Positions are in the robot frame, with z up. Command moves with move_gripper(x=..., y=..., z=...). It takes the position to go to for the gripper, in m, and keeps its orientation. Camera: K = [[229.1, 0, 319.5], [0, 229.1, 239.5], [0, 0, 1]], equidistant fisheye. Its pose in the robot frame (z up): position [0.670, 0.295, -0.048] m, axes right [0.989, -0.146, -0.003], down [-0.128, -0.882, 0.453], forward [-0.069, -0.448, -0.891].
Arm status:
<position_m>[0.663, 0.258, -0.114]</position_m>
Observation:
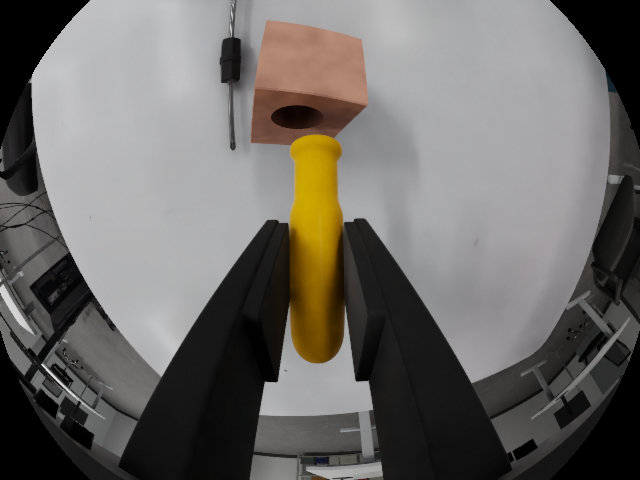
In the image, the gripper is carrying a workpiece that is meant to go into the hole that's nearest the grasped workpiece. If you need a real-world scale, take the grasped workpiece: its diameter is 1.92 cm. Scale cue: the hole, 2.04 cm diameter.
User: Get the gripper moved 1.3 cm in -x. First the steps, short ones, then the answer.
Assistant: Now at [0.663, 0.258, -0.114]
Move by [-0.013, 0.000, 0.000]
x: 0.663 - 0.013 = 0.650
y: 0.258 + 0.000 = 0.258
z: -0.114 + 0.000 = -0.114
Answer: move_gripper(x=0.650, y=0.258, z=-0.114)
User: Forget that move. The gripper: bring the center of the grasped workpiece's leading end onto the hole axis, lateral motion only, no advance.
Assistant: move_gripper(x=0.656, y=0.259, z=-0.114)
